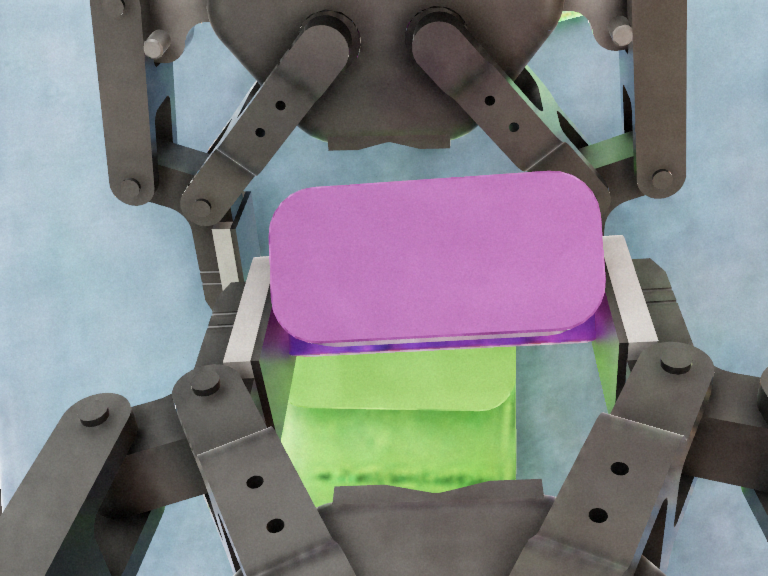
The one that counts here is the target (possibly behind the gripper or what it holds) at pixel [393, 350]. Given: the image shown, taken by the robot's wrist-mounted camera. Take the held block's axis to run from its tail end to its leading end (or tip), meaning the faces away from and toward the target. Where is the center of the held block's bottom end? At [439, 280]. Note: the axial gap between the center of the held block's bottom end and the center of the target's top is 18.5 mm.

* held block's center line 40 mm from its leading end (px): [432, 259]
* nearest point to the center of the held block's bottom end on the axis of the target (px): [387, 349]
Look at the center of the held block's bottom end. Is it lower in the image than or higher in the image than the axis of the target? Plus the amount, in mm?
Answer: higher, 16 mm
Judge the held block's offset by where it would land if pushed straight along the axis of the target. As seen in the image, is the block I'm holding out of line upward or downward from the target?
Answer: upward
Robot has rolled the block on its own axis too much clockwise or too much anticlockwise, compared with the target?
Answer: anticlockwise
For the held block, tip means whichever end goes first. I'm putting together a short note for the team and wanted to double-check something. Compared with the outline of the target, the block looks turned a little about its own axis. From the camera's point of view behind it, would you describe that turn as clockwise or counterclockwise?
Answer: Counterclockwise
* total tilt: 1°
